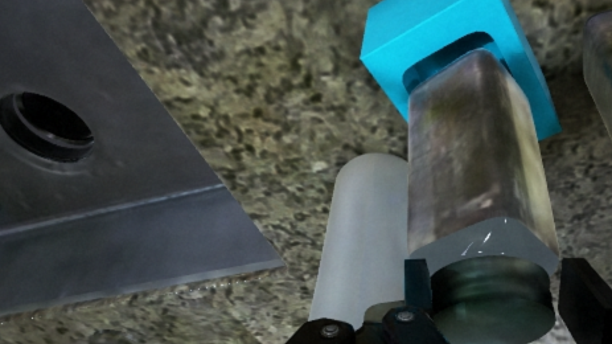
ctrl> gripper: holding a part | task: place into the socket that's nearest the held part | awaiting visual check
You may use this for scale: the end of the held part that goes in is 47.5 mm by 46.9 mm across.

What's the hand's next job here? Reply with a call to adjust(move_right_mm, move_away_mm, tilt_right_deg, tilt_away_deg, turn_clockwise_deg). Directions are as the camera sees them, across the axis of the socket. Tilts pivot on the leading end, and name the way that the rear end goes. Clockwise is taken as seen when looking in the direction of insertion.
adjust(-2.6, -0.1, 0, -7, 8)
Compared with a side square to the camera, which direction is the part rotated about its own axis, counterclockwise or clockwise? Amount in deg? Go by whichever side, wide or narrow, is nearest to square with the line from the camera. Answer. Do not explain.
Counterclockwise, 28°
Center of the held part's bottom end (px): (468, 97)
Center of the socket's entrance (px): (462, 88)
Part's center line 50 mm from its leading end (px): (479, 176)
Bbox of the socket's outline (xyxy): [394, 23, 526, 142]
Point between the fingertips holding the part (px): (490, 284)
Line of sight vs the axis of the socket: 32°
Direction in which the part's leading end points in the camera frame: [-0.02, -0.80, 0.60]
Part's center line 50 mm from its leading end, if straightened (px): (477, 165)
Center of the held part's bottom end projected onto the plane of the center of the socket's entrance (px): (467, 88)
